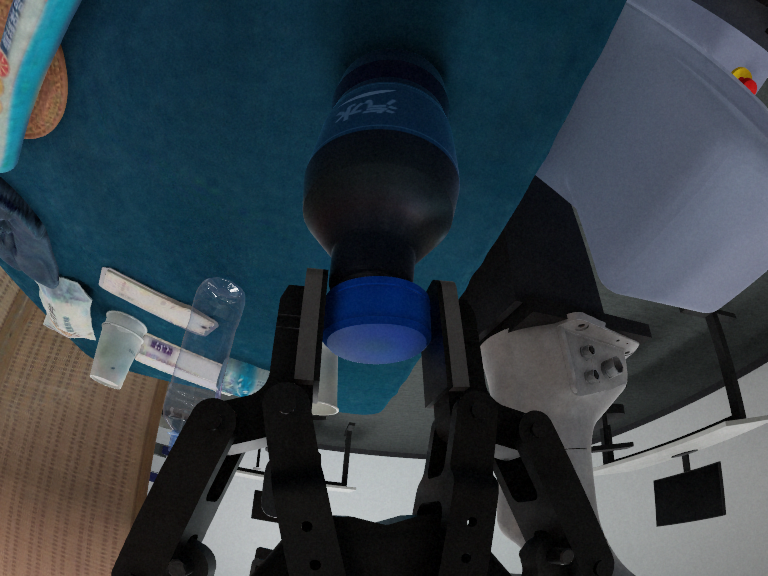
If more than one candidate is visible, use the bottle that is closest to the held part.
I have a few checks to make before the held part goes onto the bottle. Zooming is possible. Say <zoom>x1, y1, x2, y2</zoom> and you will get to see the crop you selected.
<zoom>290, 220, 450, 380</zoom>
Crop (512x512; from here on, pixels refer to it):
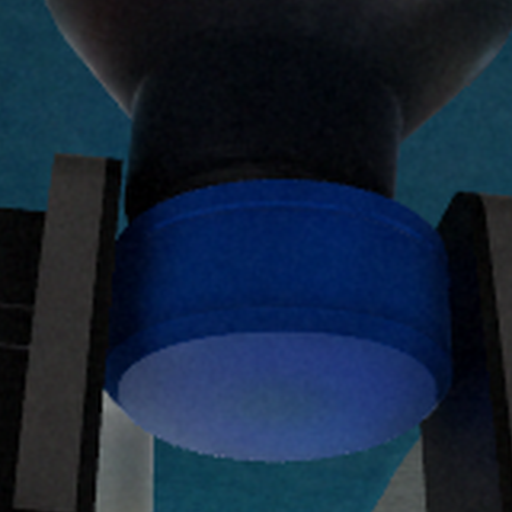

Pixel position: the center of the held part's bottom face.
[278, 270]

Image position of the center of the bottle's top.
[255, 232]

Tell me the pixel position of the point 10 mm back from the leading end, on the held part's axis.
[280, 357]

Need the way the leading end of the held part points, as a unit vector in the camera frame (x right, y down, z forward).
[-0.02, -0.83, 0.56]

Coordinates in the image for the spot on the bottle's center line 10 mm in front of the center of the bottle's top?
[247, 317]

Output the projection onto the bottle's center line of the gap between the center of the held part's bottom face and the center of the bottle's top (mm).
3.3 mm

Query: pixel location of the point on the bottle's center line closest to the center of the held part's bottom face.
[252, 259]

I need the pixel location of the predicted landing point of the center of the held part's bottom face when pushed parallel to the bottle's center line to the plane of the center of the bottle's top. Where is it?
[280, 243]

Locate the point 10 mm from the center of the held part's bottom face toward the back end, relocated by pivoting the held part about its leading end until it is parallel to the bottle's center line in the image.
[271, 357]

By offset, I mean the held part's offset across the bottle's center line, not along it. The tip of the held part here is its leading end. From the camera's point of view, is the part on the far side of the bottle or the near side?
The far side

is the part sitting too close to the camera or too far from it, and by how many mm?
too far from the camera, 1.6 mm

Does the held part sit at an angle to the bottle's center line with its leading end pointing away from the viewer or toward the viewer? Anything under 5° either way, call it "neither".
neither

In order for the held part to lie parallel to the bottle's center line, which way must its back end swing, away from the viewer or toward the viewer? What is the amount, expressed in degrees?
away, 1°

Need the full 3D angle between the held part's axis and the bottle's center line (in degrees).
5°
